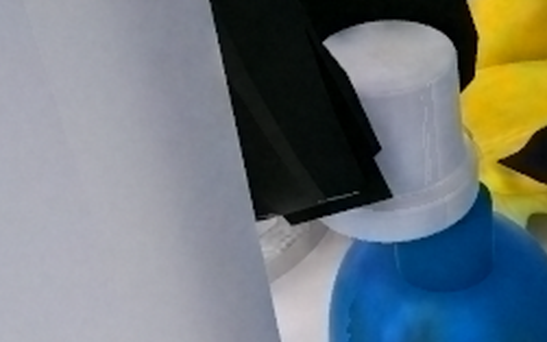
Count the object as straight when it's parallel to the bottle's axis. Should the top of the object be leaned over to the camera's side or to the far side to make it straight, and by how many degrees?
To the far side, 3 degrees.

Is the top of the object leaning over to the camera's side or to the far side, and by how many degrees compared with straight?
To the camera's side, 3 degrees.

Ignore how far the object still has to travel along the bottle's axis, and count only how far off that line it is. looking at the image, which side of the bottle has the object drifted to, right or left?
left

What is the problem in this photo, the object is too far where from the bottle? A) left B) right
A

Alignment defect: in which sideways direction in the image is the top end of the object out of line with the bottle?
Right

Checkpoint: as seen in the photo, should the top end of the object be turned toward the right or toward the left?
left

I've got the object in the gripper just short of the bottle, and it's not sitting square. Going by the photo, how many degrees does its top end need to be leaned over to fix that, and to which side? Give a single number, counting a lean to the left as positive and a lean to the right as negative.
2°

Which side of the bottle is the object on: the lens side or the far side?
the lens side
